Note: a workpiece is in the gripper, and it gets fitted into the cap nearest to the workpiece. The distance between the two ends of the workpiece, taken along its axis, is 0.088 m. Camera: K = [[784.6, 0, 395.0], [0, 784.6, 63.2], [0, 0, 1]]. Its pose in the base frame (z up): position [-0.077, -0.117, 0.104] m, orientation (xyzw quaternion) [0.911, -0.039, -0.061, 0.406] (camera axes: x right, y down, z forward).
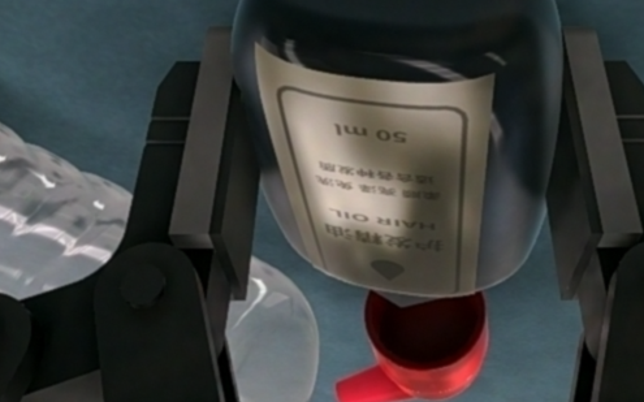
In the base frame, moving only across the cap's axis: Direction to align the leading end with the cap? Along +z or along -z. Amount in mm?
-z, 2 mm
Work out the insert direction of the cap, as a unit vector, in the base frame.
[0.00, -1.00, -0.02]
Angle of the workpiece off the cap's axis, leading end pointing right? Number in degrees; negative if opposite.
-4
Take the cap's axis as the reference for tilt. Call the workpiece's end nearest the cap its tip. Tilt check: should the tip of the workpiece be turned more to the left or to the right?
right
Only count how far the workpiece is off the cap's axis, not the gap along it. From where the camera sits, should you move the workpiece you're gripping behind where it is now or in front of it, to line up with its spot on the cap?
Behind
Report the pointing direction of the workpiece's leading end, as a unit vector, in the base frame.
[-0.08, -0.99, -0.08]
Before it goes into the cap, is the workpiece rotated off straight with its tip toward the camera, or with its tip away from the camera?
It's rotated with its tip away from the camera.
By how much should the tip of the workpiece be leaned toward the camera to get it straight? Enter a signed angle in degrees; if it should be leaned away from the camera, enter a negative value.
5°
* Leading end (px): x=411, y=250
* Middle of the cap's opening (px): x=424, y=309
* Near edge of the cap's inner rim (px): x=436, y=362
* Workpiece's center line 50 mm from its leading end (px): x=402, y=128
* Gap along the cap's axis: 35 mm
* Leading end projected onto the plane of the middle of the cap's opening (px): x=425, y=315
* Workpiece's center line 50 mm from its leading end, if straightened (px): x=380, y=112
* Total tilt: 6°
